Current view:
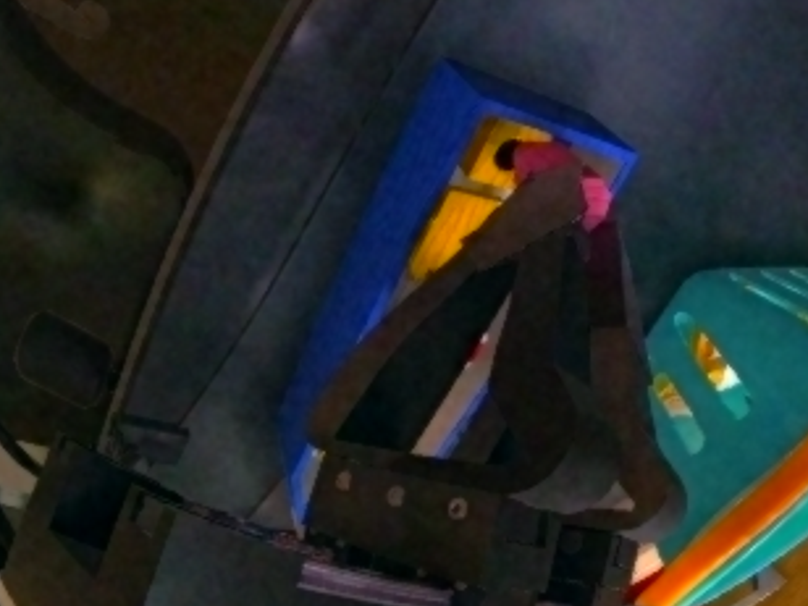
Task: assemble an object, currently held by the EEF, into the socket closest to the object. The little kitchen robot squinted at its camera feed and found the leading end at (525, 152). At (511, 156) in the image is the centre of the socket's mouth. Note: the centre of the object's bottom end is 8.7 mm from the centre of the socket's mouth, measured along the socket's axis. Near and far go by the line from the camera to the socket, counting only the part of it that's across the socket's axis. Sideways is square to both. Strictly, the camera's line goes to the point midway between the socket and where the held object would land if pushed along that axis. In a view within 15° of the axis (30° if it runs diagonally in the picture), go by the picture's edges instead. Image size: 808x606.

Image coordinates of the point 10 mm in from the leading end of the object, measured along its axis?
(540, 167)
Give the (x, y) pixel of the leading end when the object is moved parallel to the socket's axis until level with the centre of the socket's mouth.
(512, 138)
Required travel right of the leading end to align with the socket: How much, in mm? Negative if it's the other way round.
-4
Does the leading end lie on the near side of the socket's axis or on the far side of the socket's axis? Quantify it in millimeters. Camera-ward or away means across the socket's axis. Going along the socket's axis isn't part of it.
Near side, 5 mm
